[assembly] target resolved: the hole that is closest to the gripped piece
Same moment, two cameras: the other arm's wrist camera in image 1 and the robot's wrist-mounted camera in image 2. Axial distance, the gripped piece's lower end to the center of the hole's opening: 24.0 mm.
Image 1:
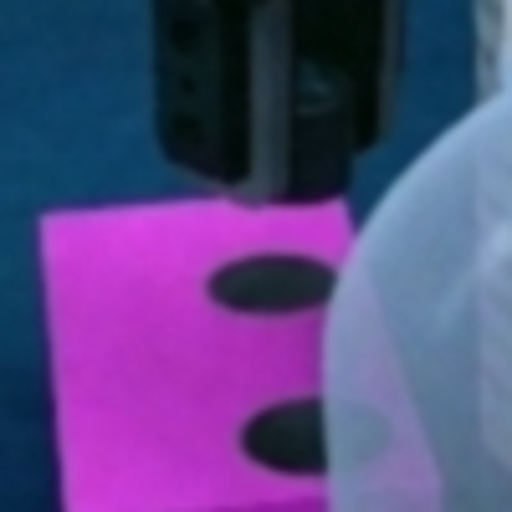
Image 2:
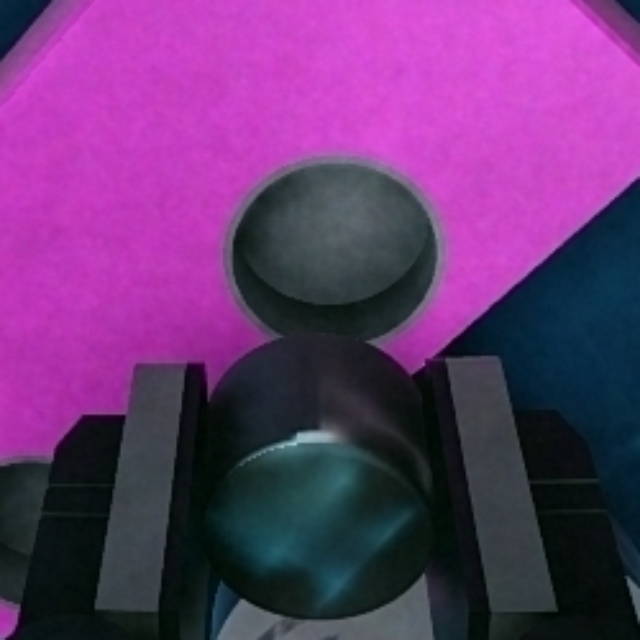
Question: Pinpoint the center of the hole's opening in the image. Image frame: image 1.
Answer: (273, 283)

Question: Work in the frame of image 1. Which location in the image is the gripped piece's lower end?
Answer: (288, 177)

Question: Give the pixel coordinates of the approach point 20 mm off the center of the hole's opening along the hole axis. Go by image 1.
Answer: (266, 182)

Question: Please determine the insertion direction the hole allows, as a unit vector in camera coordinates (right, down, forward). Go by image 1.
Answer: [-0.02, 0.83, 0.56]

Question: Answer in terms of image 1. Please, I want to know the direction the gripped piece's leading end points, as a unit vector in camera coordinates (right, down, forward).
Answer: [-0.09, 0.81, 0.58]

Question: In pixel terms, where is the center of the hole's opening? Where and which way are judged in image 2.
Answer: (333, 258)

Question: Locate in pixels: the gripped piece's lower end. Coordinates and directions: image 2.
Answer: (315, 423)

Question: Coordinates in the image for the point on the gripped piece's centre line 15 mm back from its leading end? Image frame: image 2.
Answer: (317, 516)

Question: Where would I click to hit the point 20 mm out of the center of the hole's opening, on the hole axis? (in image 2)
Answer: (338, 342)

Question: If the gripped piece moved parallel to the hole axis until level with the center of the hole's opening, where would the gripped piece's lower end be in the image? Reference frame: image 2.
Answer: (312, 315)

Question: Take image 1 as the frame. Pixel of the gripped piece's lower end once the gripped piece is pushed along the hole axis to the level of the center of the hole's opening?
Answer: (296, 299)

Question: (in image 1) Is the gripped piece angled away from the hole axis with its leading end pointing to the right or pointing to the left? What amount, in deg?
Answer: Left, 3 degrees

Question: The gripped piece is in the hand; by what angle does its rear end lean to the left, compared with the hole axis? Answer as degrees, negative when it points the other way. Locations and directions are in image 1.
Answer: -3

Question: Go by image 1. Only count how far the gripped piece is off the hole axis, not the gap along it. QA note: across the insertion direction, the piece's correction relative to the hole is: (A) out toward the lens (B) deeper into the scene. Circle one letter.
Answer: B

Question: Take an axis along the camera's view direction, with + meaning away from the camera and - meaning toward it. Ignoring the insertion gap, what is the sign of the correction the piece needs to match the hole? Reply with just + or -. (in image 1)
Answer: +

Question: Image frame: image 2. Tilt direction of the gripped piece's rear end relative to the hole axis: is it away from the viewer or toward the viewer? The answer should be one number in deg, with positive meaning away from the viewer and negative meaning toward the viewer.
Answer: 4
